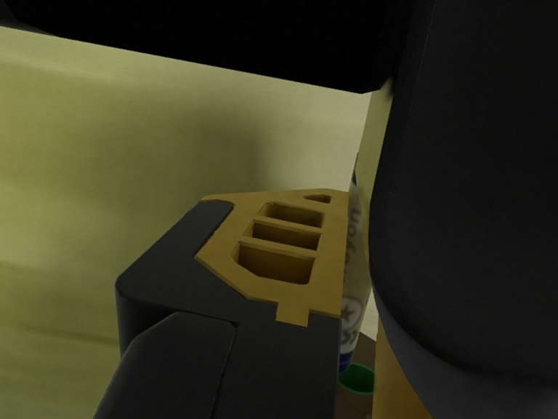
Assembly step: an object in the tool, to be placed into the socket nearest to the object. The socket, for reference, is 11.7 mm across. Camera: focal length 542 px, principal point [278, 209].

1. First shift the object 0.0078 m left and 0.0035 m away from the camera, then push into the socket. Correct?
Not yet. That move goes the wrong way. Swing the object's rear end 8° away from the camera, pivoting on its leading end. Shift the object 0.0078 m right and 0.0035 m away from the camera. Then guide it straight in.
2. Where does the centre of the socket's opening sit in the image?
[357, 377]
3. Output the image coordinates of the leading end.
[329, 362]
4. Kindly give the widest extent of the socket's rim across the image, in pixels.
46
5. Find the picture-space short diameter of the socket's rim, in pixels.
25
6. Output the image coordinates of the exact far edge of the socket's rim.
[359, 365]
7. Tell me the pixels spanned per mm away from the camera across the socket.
2.2
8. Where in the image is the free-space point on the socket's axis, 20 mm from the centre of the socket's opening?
[375, 309]
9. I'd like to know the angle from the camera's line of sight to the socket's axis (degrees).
58
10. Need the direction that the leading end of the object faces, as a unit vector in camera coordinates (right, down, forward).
[-0.16, 0.88, 0.44]
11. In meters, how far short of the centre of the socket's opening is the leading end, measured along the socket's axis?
0.0039 m
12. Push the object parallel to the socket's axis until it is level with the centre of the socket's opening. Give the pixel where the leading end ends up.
[325, 375]
